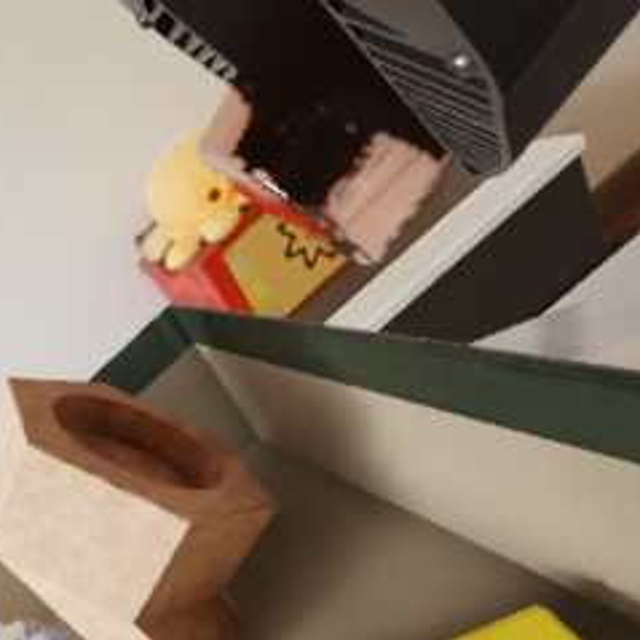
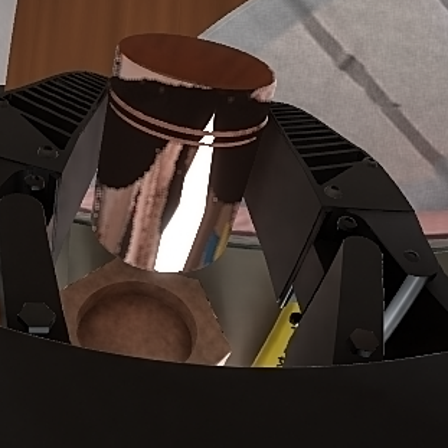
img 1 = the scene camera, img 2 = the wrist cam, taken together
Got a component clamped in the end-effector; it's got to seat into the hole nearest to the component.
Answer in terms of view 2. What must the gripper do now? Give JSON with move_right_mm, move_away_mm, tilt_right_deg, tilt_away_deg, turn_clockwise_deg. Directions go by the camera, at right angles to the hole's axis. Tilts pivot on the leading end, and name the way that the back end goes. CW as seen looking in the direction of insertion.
{"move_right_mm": -0.8, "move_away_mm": -7.1, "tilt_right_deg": -2, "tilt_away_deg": -9, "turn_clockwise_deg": 0}
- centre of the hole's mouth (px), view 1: (139, 438)
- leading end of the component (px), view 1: (281, 211)
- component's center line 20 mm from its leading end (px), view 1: (354, 100)
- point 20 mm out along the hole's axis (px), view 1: (176, 360)
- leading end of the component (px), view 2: (159, 227)
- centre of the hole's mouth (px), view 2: (136, 327)
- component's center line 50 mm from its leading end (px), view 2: (193, 81)
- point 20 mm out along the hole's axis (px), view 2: (142, 301)
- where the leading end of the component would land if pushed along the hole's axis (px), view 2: (142, 313)
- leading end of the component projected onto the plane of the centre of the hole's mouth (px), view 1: (164, 445)
